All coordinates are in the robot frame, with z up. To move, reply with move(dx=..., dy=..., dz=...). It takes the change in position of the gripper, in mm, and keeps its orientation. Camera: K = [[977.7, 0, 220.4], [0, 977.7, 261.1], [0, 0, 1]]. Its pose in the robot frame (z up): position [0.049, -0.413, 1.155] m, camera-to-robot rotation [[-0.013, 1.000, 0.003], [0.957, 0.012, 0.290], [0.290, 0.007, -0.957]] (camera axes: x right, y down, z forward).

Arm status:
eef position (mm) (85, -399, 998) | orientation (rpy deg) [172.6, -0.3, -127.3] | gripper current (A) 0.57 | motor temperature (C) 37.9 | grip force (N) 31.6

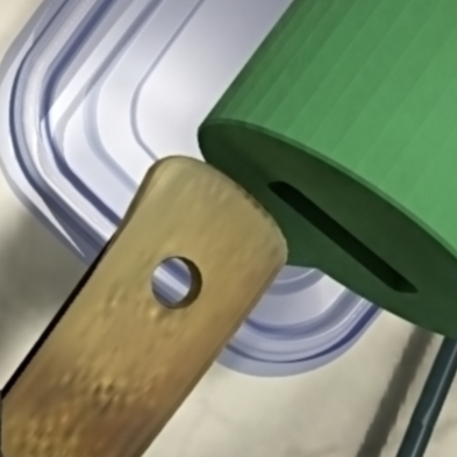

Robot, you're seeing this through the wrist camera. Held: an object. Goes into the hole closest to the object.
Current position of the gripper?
(85, -399, 998)
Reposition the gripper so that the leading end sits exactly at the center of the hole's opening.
move(dx=8, dy=18, dz=2)
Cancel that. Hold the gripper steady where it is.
move(dx=0, dy=0, dz=0)
